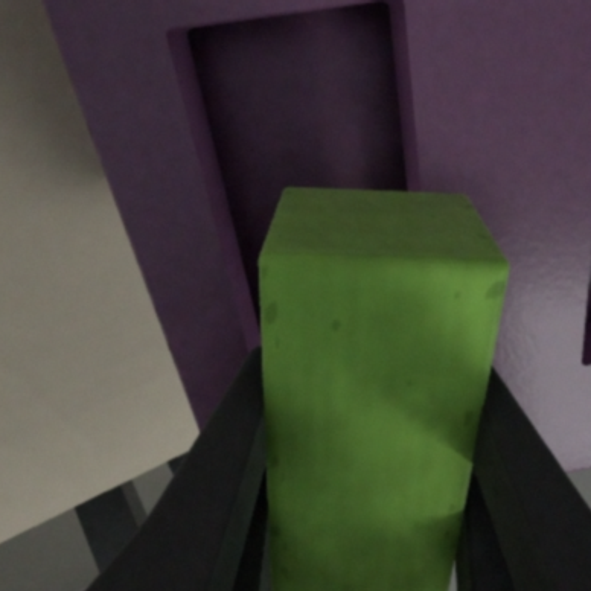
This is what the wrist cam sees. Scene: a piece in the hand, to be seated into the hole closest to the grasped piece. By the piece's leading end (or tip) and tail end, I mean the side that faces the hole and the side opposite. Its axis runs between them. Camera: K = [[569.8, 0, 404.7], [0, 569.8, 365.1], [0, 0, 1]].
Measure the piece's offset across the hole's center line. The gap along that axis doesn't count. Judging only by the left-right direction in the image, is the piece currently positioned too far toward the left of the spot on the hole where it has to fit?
No
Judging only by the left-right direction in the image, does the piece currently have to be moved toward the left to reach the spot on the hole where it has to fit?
Yes
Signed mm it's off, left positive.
-4 mm
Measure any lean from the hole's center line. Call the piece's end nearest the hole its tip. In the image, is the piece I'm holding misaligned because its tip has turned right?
Yes
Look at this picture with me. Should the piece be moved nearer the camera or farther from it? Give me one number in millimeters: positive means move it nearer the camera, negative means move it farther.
+20 mm
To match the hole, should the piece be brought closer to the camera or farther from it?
Closer
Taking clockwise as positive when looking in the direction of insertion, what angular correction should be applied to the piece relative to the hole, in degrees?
-10°
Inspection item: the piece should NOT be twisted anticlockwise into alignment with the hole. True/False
False
